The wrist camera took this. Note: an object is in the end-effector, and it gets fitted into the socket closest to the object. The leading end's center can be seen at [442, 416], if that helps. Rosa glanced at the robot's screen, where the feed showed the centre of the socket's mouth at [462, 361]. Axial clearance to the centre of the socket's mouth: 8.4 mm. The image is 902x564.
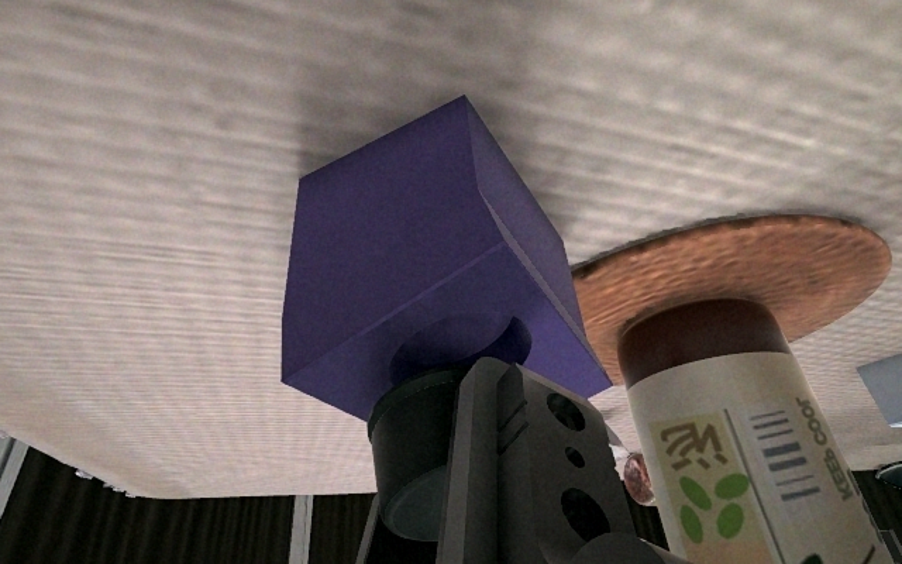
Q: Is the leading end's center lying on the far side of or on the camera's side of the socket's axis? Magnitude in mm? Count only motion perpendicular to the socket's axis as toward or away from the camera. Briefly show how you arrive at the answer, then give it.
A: Leading end at [442, 416], socket at [462, 361]
Gap along the axis ≈ 8.4 mm
Pushed straight in, it lands at [432, 381]
Its miss has a component of 10.2 px away from the camera
Scale that way ≈ 2.64 px/mm
Offset = 10.2 / 2.64 = 3.9 mm
Answer: 3.9 mm to the far side
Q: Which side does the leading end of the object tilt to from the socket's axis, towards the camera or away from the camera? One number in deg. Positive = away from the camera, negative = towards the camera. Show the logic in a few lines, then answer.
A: Leading end at [442, 416]
10 mm back along its center line: [454, 461]
If it were straight, that would be at [454, 464]
The difference has a component of 2.2 px towards the camera
At about 2.24 px/mm, that's 2.2 / 2.24 = 1.0 mm
Its back end leans asin(1.0 / 10) = 6° that way, so its leading end points away from the camera
Answer: 6
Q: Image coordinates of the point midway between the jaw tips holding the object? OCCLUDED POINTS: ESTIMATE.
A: [469, 476]
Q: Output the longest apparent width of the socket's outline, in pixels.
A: 148
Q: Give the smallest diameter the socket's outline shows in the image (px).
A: 83
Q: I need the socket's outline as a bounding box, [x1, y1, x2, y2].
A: [388, 311, 532, 403]
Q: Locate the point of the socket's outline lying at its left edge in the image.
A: [391, 383]
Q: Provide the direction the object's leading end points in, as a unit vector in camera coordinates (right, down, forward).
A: [-0.24, -0.62, 0.75]
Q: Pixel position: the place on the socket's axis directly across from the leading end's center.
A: [473, 396]
